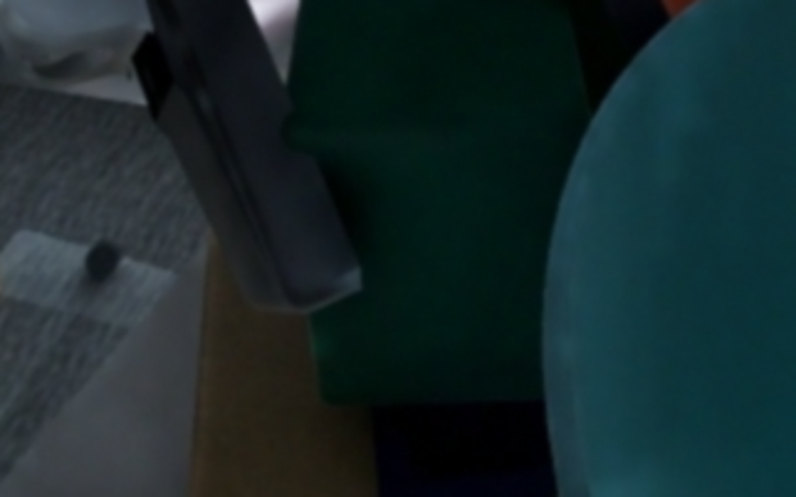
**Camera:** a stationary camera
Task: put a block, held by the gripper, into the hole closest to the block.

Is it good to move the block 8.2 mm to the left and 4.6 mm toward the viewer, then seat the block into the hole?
Not yet. That move goes the wrong way. Roll the block 6° anticlockwise, as seen from its back end. Shift the block 8.2 mm to the right and 4.6 mm toward the viewer. Then push it straight in.
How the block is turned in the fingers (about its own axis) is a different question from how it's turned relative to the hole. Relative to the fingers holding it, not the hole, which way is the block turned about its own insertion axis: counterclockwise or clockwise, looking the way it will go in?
Clockwise
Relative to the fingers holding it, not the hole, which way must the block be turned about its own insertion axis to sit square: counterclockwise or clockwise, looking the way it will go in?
Counterclockwise
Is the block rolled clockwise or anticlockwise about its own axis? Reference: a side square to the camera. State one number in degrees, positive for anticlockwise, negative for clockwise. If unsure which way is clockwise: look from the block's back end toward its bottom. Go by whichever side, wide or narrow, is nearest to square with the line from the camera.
-1
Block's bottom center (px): (446, 305)
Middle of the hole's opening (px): (524, 352)
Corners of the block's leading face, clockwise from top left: (334, 224), (552, 216), (580, 403), (318, 412)
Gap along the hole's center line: 2.3 mm
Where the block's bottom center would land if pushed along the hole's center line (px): (447, 320)
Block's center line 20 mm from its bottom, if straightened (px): (436, 166)
